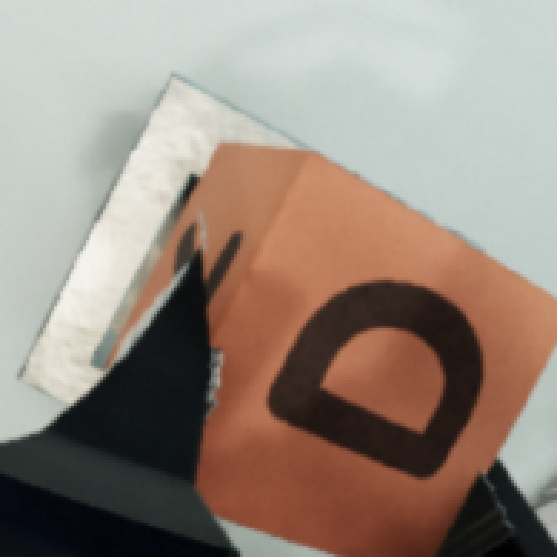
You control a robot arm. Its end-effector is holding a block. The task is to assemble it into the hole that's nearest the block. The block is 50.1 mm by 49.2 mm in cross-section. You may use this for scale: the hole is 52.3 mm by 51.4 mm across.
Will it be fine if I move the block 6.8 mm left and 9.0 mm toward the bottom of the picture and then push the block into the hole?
No. Tilt the block's tail end 15 degrees left, pivoting on its leading end. Then make that move, and push it straight in.
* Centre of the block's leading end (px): (270, 309)
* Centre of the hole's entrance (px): (237, 324)
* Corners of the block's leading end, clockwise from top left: (219, 139), (423, 254), (315, 457), (102, 368)
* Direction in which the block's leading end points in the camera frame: [-0.28, -0.17, 0.94]
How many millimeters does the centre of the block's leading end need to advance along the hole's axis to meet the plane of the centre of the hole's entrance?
Unclear from this far: probably 9 to 28 mm. A closer look would help.
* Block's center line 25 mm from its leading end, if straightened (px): (276, 346)
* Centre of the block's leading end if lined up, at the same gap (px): (237, 353)
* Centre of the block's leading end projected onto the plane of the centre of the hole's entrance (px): (266, 285)
